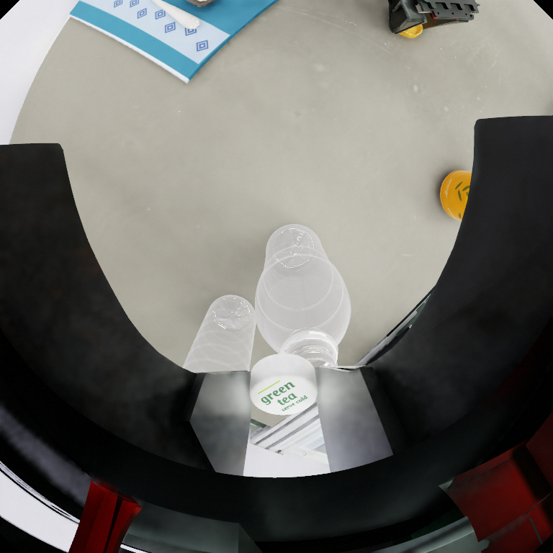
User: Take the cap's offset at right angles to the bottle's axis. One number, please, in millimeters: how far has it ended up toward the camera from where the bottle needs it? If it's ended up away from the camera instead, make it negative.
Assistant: +6.2 mm

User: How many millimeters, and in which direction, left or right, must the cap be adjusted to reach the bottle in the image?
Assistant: 14.0 mm, right

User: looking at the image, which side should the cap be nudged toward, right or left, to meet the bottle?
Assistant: right

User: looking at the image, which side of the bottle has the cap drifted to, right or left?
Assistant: left
